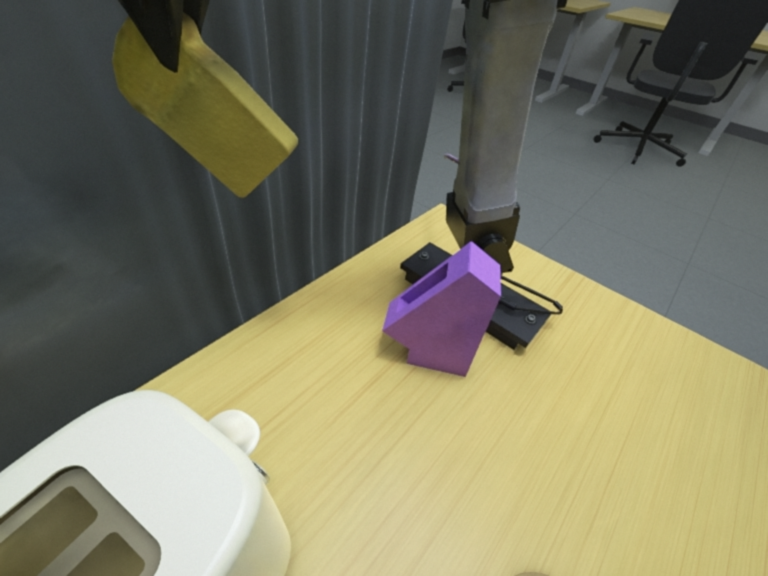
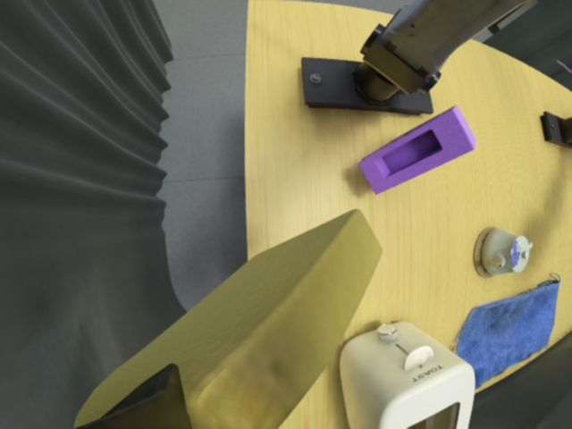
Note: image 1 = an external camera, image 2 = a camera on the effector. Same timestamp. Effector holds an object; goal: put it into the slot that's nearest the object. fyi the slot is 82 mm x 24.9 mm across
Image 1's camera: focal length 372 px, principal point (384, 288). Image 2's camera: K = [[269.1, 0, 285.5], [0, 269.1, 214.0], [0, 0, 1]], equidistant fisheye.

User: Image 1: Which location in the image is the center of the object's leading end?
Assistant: (270, 172)
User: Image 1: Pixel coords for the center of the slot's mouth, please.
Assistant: (421, 288)
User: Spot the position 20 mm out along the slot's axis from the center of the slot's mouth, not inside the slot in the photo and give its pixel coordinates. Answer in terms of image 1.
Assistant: (407, 278)
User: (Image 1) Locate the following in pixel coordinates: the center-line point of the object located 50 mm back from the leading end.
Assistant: (224, 127)
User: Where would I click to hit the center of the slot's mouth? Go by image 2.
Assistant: (406, 155)
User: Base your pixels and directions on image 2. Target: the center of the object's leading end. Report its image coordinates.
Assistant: (311, 251)
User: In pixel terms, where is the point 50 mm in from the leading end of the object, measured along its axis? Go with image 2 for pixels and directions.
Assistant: (258, 310)
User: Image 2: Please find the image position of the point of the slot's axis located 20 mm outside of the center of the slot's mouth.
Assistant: (401, 160)
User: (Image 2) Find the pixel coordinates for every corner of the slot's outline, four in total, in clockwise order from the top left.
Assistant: (373, 160), (431, 128), (443, 149), (384, 178)
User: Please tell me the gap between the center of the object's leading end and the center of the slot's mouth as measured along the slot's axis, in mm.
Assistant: 190.9 mm
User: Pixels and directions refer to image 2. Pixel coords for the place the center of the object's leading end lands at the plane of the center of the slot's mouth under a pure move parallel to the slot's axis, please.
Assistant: (412, 153)
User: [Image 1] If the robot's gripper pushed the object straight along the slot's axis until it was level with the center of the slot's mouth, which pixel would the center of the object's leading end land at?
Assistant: (425, 286)
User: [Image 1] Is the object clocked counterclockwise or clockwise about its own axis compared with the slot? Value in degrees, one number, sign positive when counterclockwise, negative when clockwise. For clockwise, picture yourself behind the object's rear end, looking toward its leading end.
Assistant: 0
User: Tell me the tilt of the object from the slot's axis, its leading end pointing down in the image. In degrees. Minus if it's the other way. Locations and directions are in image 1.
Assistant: 8
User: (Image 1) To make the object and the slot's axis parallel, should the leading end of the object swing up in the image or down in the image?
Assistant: up
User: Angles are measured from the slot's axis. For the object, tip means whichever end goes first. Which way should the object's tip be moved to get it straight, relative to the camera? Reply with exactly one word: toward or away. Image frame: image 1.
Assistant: toward
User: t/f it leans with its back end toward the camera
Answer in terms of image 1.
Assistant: true
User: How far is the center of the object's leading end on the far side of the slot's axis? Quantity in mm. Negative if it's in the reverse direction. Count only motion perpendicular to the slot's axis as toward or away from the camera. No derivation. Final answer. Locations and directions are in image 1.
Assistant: -5.3
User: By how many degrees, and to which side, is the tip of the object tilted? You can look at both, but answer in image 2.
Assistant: 9° to the left
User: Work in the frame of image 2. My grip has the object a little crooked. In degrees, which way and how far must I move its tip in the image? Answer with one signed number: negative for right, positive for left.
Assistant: -9°
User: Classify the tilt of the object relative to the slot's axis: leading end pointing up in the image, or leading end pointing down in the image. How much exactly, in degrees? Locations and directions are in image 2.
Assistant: down, 7 deg
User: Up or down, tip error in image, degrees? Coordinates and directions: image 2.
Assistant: Down 7°
